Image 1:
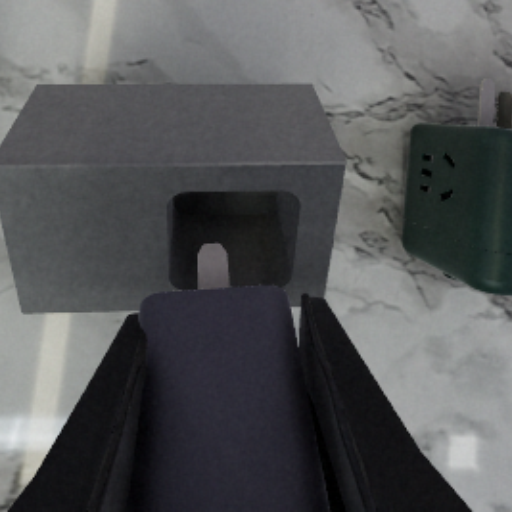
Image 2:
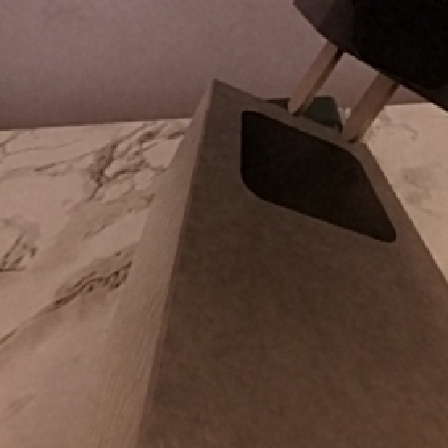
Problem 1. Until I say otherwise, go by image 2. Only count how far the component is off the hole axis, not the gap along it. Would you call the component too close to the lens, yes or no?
Yes

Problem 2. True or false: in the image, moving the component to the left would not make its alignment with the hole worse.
False

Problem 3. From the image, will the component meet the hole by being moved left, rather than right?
No

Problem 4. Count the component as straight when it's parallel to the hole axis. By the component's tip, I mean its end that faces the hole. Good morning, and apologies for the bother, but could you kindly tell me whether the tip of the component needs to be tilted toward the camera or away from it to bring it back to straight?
Away

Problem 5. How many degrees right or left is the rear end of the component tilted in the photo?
3° right.

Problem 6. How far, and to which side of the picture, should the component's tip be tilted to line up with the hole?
3° to the right
